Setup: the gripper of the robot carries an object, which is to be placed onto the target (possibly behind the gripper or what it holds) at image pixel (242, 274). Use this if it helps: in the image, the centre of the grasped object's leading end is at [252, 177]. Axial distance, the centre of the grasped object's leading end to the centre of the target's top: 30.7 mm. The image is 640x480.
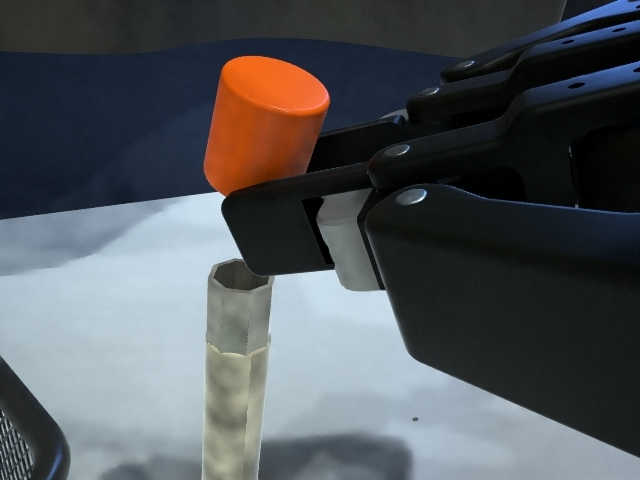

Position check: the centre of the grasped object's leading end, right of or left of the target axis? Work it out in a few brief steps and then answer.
Lower end at [252, 177], target at [242, 274]
Gap along the axis ≈ 30.7 mm
Pushed straight on, it lands at [246, 281]
Its miss has a component of 4.6 px right
Scale that way ≈ 3.61 px/mm
Offset = 4.6 / 3.61 = 1.3 mm
So: right
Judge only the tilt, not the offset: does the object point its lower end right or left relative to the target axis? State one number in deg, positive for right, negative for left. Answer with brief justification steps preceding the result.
Lower end at [252, 177]
20 mm back along its center line: [270, 107]
If it were straight, that would be at [256, 96]
The difference has a component of 14.6 px right
At about 4.4 px/mm, that's 14.6 / 4.4 = 3.3 mm
Its upper end leans asin(3.3 / 20) = 9° that way, so its lower end points left
So: -9
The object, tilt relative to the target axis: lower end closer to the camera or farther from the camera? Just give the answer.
farther
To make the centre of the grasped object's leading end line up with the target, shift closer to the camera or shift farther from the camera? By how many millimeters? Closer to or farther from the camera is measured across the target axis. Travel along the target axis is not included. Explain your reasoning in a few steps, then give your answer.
Lower end at [252, 177], target at [242, 274]
Gap along the axis ≈ 30.7 mm
Pushed straight on, it lands at [246, 281]
Its miss has a component of 6.5 px closer to the camera
Scale that way ≈ 1.9 px/mm
Offset = 6.5 / 1.9 = 3.4 mm
So: 3.4 mm farther
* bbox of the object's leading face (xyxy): [202, 148, 299, 209]
